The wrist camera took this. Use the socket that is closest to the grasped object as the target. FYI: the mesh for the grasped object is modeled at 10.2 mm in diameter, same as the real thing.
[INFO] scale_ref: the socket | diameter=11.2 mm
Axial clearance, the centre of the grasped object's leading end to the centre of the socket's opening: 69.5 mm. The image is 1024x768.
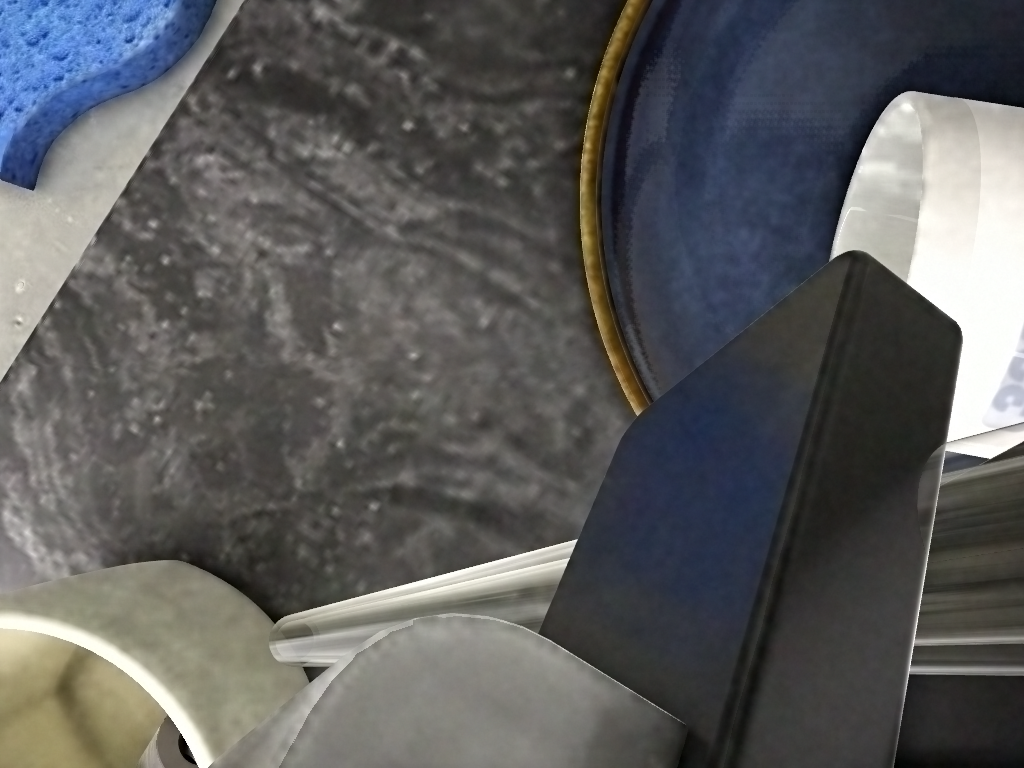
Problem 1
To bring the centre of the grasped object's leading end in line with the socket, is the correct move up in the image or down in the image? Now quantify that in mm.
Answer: down, 2.4 mm
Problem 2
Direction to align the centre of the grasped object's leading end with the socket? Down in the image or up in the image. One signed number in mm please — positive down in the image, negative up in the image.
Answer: +2.4
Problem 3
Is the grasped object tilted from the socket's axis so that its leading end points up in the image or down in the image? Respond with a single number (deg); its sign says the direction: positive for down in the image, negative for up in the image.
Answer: -18
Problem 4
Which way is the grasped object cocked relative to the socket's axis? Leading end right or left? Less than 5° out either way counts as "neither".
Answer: neither
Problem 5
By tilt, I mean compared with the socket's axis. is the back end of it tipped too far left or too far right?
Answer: left
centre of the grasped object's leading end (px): (294, 640)
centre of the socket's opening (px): (201, 741)
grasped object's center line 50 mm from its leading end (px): (343, 634)
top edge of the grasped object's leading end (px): (298, 614)
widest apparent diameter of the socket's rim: 48 px
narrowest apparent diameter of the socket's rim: 46 px
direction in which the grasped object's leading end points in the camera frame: [-0.33, 0.23, 0.92]
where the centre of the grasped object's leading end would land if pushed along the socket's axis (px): (221, 733)
